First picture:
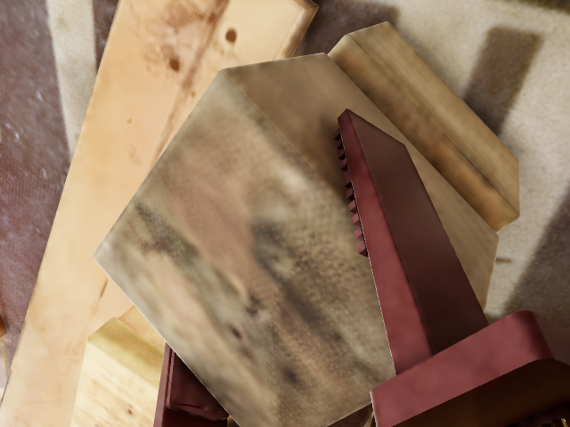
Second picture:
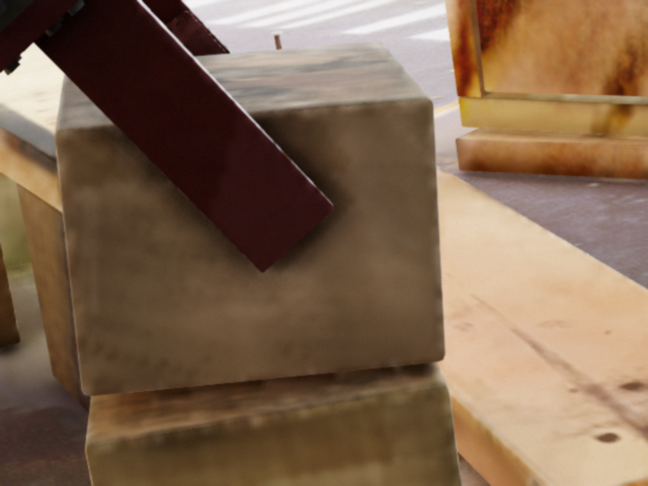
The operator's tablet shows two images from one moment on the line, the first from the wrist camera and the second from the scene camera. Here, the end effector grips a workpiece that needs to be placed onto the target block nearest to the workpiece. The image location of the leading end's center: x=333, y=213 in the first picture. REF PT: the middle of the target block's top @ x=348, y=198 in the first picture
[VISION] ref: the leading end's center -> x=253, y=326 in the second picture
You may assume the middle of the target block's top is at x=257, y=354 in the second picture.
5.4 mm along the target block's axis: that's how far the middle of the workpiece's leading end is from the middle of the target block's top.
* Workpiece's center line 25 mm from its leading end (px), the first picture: x=306, y=238
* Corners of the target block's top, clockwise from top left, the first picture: x=346, y=31, x=522, y=217, x=350, y=327, x=213, y=184
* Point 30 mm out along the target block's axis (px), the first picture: x=323, y=232
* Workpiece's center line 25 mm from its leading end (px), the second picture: x=246, y=233
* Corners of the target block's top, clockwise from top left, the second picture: x=96, y=330, x=402, y=279, x=449, y=383, x=83, y=446
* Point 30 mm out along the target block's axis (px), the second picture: x=238, y=242
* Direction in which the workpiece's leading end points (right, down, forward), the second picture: [0.06, 0.96, 0.28]
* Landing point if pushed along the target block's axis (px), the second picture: x=256, y=346
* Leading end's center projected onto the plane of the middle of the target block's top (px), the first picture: x=337, y=208

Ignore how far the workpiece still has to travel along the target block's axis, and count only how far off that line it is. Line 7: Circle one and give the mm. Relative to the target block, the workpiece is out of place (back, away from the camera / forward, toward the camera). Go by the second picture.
Back, away from the camera, 6.5 mm

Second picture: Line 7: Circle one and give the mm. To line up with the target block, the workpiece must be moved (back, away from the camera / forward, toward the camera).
Forward, toward the camera, 6.5 mm

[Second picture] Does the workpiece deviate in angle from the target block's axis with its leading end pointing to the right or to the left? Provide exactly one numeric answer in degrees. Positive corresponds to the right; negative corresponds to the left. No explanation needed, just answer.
-4.7

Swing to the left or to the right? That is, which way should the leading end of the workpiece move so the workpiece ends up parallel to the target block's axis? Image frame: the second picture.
Right

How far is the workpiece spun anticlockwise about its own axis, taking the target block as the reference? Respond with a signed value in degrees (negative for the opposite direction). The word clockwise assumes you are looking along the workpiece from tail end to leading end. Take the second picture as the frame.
1.4
